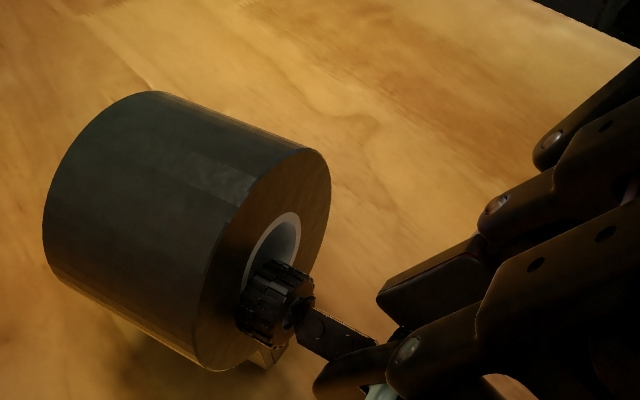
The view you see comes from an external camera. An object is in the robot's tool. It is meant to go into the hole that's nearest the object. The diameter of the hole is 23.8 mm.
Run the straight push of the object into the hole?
No. Shift the object 9.4 mm up in the image and 5.0 mm farther from the camera. Then guide it straight in.
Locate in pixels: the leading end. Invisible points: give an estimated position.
(258, 293)
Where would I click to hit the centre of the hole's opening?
(272, 261)
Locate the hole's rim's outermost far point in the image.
(286, 269)
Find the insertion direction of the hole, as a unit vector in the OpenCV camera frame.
[-0.86, -0.36, 0.36]
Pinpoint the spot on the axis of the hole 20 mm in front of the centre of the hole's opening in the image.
(336, 292)
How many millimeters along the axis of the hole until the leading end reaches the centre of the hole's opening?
2.5 mm
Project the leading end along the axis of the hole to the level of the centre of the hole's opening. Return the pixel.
(250, 289)
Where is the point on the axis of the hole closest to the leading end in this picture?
(280, 265)
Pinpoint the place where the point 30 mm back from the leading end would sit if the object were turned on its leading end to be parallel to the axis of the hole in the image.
(359, 345)
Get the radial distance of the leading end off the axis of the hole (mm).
10.6 mm
